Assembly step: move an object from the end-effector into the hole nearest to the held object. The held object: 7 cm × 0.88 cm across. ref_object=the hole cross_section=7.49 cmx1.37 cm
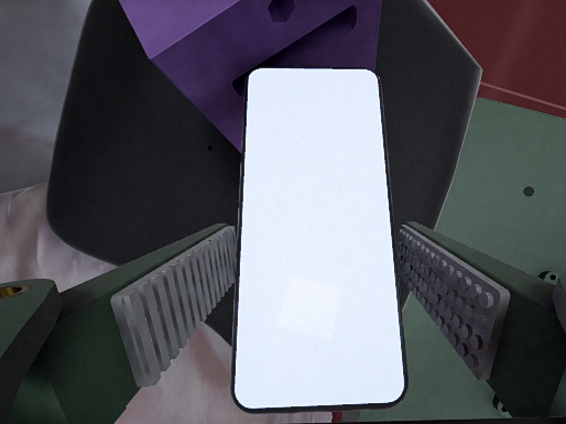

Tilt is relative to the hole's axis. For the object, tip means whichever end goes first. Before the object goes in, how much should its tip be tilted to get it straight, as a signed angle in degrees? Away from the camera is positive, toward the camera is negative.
-17°
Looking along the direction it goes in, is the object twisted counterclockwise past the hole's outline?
No.
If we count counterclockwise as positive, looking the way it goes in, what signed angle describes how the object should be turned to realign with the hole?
11°
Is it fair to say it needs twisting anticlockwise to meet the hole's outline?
Yes
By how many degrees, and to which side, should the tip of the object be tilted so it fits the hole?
22° to the left
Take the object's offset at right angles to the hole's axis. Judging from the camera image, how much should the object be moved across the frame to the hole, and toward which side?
4 mm toward the left
